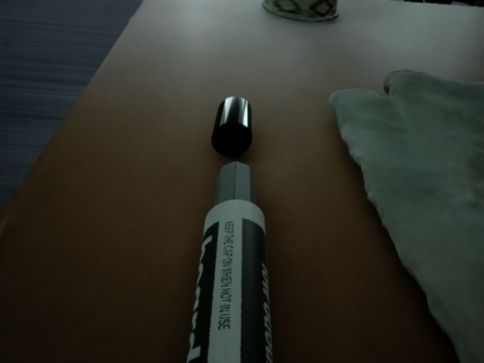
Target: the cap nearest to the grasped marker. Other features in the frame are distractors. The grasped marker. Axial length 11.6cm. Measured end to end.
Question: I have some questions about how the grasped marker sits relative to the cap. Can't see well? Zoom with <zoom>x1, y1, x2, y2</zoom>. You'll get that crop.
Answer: <zoom>140, 50, 380, 290</zoom>
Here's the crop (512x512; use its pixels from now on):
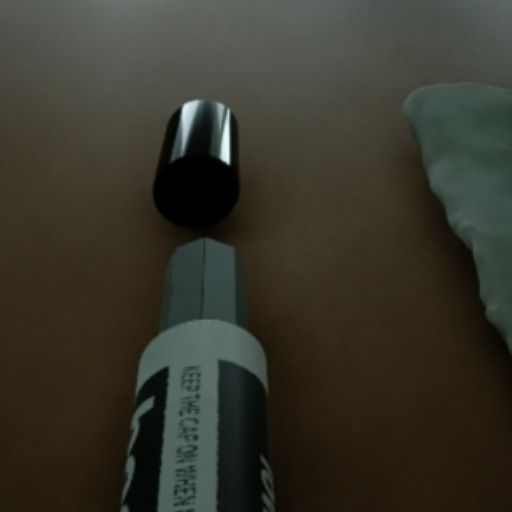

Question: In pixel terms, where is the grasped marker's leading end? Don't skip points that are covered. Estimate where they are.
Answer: (206, 271)

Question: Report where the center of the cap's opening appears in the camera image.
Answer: (195, 193)

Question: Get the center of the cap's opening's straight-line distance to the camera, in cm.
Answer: 15.7 cm

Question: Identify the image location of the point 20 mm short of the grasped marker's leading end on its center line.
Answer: (203, 346)

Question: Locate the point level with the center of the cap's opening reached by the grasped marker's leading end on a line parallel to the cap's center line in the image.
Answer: (212, 186)

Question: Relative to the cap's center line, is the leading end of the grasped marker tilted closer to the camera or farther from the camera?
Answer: Farther

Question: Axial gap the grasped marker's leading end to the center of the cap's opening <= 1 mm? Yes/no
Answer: No

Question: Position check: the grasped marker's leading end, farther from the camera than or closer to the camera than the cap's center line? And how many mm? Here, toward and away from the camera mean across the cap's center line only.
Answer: 2.0 mm closer

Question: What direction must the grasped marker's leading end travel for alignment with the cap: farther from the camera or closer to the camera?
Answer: Farther

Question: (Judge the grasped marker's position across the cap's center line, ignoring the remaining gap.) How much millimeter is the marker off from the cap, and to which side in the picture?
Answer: 3.1 mm to the right

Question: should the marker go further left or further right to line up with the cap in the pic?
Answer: further left

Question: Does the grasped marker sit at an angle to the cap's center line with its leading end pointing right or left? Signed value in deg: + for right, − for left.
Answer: -1

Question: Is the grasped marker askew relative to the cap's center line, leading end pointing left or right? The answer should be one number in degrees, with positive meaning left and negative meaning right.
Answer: 1

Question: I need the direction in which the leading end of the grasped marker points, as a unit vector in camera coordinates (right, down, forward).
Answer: [0.01, -0.57, 0.82]

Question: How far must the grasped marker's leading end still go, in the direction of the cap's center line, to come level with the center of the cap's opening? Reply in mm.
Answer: 26.6 mm
